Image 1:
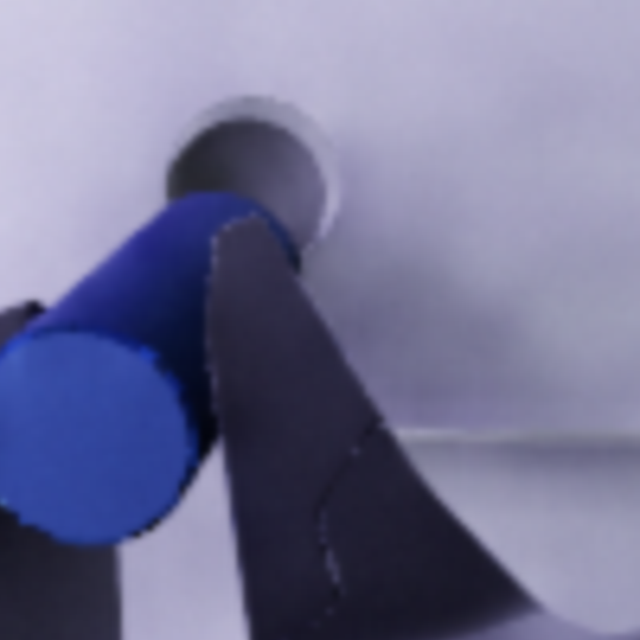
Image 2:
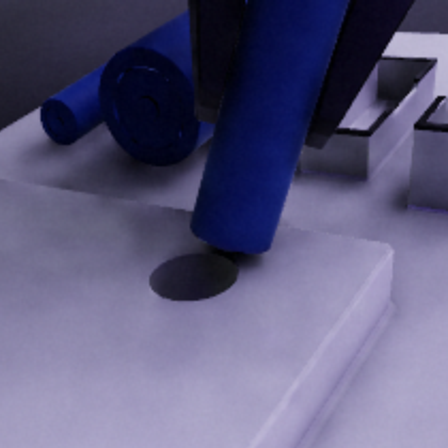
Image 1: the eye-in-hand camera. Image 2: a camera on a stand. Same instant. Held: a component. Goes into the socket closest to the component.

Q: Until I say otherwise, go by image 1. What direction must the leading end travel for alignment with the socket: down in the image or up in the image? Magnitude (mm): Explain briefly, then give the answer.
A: Leading end at (217, 274), socket at (254, 182)
Gap along the axis ≈ 3.7 mm
Pushed straight in, it lands at (216, 276)
Its miss has a component of 93.6 px down in the image
Scale that way ≈ 10.3 px/mm
Offset = 93.6 / 10.3 = 9.1 mm
Answer: up, 9.1 mm
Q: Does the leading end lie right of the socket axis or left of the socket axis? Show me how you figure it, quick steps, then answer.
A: Leading end at (217, 274), socket at (254, 182)
Gap along the axis ≈ 3.7 mm
Pushed straight in, it lands at (216, 276)
Its miss has a component of 38.3 px left
Scale that way ≈ 10.41 px/mm
Offset = 38.3 / 10.41 = 3.7 mm
Answer: left
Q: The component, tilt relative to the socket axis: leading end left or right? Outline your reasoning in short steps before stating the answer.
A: Leading end at (217, 274)
30 mm back along its center line: (144, 362)
If it were straight, that would be at (234, 251)
The difference has a component of 89.3 px left
At about 12.96 px/mm, that's 89.3 / 12.96 = 6.9 mm
Its tail end leans asin(6.9 / 30) = 13° that way, so its leading end points right
Answer: right
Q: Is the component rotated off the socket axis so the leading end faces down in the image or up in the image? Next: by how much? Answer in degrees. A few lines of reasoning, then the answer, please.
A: Leading end at (217, 274)
30 mm back along its center line: (144, 362)
If it were straight, that would be at (234, 251)
The difference has a component of 109.9 px down in the image
At about 12.81 px/mm, that's 109.9 / 12.81 = 8.6 mm
Its tail end leans asin(8.6 / 30) = 17° that way, so its leading end points up in the image
Answer: up, 17°
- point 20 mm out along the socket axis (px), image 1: (268, 157)
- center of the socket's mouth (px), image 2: (193, 275)
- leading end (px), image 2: (229, 237)
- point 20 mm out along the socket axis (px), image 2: (181, 177)
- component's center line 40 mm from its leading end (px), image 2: (293, 12)
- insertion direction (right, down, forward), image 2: [0.14, 0.76, 0.63]
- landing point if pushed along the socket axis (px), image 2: (231, 254)
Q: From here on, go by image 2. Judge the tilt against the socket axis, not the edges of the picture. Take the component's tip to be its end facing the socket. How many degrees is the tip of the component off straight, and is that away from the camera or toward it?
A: 9°, toward the camera
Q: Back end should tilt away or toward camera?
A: toward
